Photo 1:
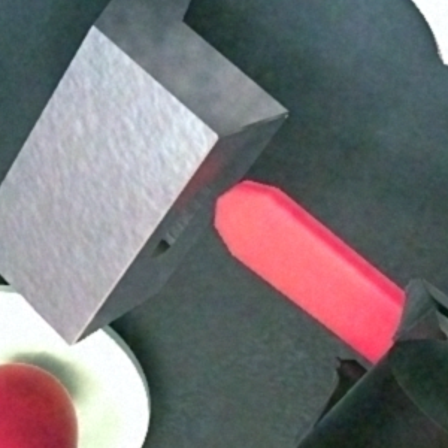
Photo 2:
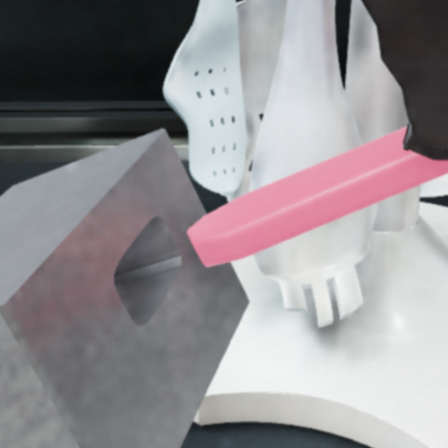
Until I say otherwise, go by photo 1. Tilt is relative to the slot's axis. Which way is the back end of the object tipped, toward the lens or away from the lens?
Toward the lens
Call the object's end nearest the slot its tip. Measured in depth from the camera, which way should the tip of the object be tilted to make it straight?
Toward the camera
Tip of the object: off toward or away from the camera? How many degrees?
Away, 3°
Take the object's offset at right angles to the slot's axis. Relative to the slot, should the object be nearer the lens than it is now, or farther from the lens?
Farther
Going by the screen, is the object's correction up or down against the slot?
The correction is down on the screen.
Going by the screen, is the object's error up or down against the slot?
The error is up on the screen.
